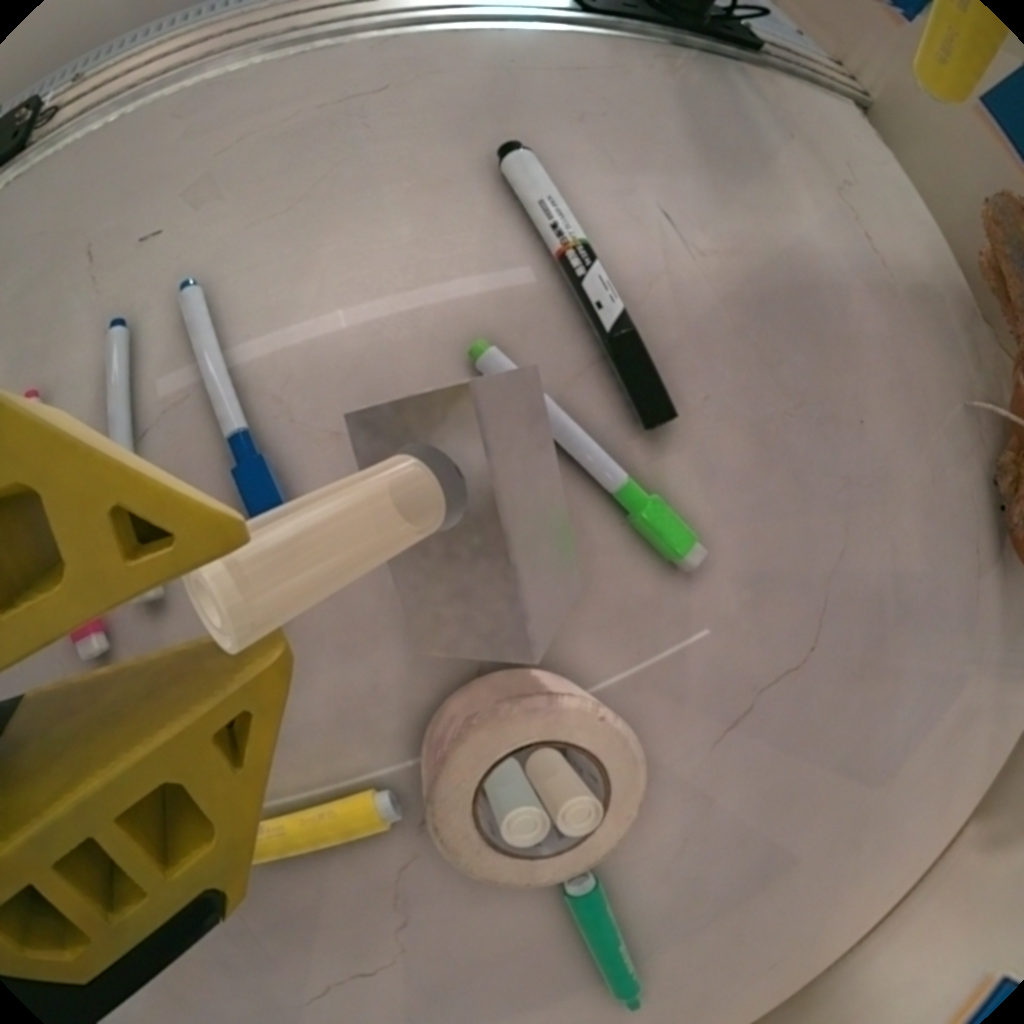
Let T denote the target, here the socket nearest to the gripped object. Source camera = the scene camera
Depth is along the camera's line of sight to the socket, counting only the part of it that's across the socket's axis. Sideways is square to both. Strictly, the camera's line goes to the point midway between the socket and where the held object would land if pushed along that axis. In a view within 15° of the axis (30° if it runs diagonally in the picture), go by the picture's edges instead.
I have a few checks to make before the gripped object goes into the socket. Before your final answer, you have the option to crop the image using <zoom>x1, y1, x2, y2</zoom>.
<zoom>150, 350, 560, 760</zoom>
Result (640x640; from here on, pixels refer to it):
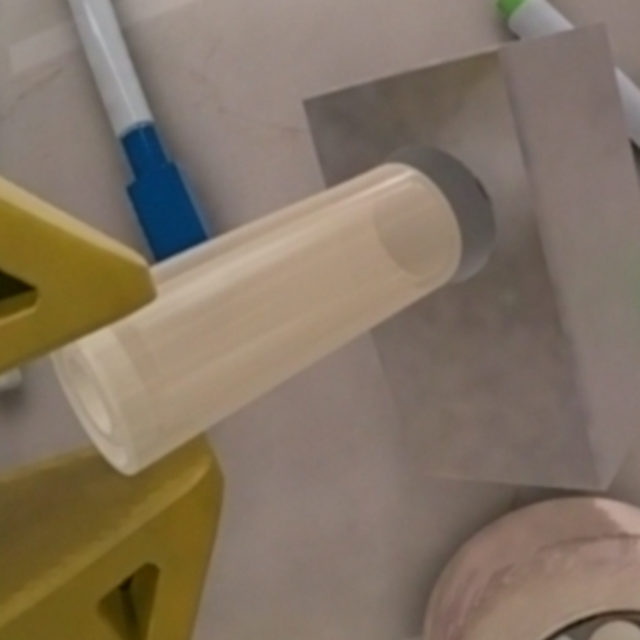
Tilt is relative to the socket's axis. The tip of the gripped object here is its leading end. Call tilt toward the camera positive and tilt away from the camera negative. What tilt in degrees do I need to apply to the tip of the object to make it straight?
-9°
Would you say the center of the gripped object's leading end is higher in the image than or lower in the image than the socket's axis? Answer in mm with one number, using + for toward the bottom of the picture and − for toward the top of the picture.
0
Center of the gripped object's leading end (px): [410, 227]
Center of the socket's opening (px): [430, 216]
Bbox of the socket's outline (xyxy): [372, 145, 495, 283]
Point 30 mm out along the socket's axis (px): [249, 325]
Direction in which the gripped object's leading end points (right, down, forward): [0.53, -0.36, 0.77]
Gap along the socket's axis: 4 mm
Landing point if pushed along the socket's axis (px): [429, 216]
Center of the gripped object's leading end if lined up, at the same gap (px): [411, 227]
